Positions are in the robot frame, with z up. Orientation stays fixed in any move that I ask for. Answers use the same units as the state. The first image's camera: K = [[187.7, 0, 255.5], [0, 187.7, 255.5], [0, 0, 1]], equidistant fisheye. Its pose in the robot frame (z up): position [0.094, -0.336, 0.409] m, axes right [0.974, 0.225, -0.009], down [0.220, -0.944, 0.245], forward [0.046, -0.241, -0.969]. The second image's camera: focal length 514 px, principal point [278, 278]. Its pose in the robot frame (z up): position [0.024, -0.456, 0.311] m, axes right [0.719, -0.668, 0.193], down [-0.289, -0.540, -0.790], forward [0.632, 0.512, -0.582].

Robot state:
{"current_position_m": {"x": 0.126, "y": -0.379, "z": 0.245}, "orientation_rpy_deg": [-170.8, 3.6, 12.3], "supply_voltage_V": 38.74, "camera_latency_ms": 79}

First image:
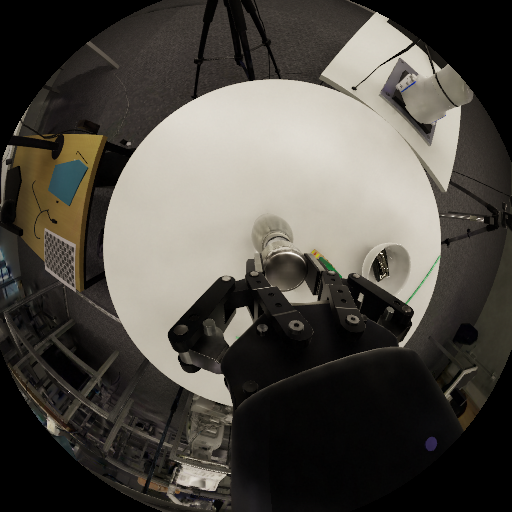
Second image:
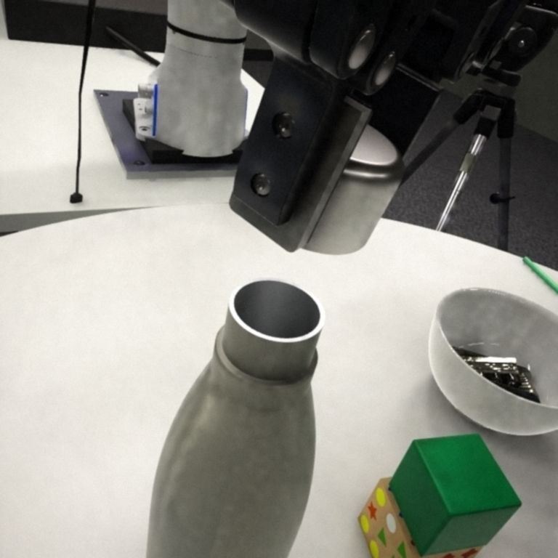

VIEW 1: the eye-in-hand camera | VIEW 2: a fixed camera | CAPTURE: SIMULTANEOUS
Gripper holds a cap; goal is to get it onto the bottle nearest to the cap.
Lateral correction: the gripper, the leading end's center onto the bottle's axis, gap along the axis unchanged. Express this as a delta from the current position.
{"x": 0.002, "y": 0.002, "z": 0.000}
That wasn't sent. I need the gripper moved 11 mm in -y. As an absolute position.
{"x": 0.126, "y": -0.390, "z": 0.245}
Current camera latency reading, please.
79 ms
